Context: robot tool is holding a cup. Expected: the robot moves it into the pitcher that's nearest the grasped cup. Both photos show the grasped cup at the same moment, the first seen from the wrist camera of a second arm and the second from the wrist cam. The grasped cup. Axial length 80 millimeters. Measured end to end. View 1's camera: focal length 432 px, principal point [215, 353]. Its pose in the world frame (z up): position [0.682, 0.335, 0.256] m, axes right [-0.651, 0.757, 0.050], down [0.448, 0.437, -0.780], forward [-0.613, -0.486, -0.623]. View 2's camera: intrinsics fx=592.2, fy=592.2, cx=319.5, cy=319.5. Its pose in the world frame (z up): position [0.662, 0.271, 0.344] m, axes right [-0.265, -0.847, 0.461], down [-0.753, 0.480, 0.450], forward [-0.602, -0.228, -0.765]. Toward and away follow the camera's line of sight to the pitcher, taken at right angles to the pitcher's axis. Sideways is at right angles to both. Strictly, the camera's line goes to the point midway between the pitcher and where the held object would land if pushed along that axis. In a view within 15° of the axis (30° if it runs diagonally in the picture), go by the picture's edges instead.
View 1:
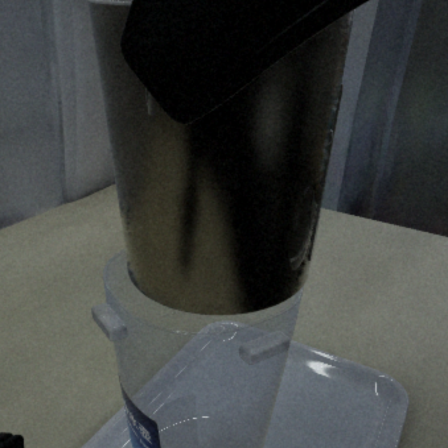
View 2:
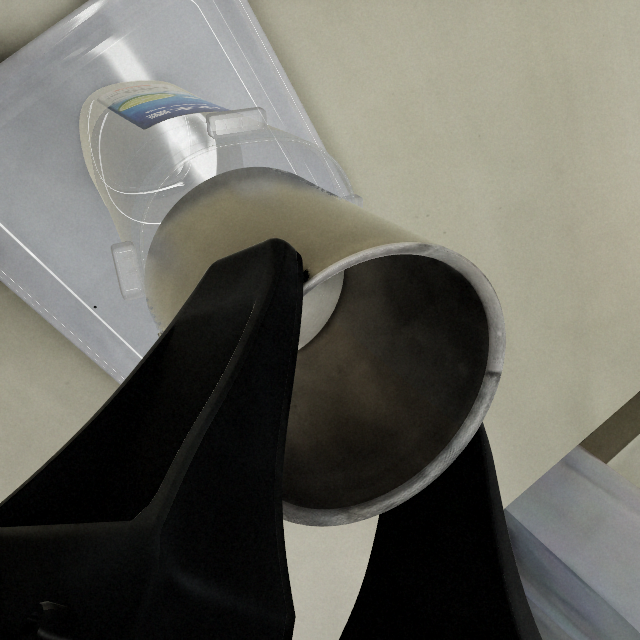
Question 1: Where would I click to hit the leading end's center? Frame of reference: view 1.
[218, 263]
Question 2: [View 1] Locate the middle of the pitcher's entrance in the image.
[202, 274]
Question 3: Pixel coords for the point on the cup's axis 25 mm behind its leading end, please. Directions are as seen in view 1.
[219, 200]
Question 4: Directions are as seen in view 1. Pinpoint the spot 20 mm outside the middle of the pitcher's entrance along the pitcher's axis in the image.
[204, 226]
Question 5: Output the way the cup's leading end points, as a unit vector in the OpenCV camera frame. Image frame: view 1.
[-0.01, 0.75, 0.66]
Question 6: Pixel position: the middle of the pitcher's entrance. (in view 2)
[259, 253]
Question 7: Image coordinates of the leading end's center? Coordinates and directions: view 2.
[252, 274]
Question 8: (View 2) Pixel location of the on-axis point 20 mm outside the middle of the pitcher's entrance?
[284, 276]
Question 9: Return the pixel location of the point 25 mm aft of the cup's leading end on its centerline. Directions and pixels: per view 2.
[282, 302]
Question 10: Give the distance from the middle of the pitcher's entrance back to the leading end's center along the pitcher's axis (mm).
6.4
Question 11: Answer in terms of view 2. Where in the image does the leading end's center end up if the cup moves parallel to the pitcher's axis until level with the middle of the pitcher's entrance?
[245, 266]
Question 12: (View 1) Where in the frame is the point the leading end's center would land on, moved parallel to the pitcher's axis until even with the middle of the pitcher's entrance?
[217, 277]
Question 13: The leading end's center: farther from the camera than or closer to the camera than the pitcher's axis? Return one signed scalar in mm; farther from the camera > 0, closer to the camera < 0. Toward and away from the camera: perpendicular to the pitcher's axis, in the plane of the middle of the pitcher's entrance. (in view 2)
-0.2
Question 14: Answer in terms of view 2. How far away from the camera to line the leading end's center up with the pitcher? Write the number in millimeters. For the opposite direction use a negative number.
0.2
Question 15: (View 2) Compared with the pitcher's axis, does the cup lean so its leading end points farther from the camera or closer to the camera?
farther
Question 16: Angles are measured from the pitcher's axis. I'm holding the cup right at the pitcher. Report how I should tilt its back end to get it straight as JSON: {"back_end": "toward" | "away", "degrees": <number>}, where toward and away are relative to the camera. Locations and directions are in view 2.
{"back_end": "away", "degrees": 4}
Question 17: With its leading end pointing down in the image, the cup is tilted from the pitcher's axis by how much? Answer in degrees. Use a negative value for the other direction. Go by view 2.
1
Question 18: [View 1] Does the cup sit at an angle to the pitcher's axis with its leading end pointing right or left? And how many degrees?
3° right
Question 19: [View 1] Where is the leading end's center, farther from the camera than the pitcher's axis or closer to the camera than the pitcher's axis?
closer
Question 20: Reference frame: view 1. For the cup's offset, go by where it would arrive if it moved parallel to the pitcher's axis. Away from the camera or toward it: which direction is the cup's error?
Toward the camera.
